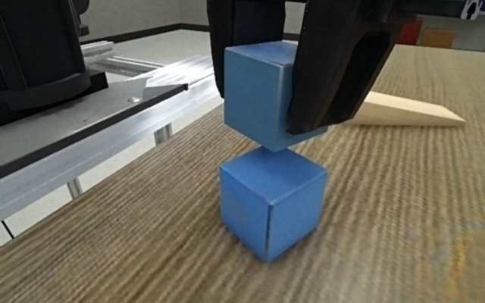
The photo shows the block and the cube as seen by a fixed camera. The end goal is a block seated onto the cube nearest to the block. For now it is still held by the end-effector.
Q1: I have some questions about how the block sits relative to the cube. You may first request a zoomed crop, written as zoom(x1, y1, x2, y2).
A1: zoom(170, 0, 440, 270)
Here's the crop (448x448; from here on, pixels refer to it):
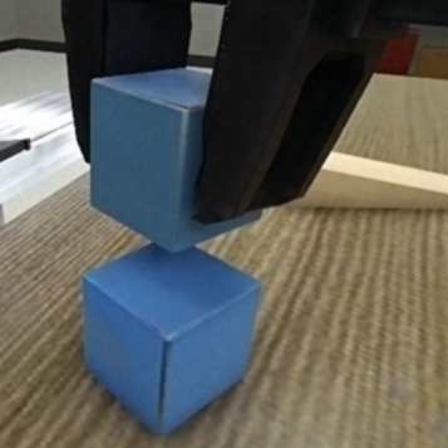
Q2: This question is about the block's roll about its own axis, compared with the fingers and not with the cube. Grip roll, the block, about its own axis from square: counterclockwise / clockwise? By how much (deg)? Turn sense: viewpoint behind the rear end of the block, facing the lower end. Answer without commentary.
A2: 0.4 degrees counterclockwise
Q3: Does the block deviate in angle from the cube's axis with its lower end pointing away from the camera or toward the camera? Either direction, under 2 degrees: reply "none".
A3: none
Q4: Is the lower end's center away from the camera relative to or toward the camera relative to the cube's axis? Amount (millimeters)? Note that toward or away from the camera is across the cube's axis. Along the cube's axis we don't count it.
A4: 14.0 mm away
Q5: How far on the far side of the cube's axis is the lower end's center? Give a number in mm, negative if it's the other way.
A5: +14.0
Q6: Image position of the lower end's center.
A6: (174, 212)
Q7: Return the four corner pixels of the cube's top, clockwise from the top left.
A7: (76, 272), (171, 231), (266, 281), (168, 340)
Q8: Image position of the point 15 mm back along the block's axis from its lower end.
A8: (180, 151)
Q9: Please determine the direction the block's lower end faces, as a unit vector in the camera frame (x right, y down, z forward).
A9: [-0.04, 0.86, 0.50]
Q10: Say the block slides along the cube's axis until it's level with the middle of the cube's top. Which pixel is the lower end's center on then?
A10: (171, 245)
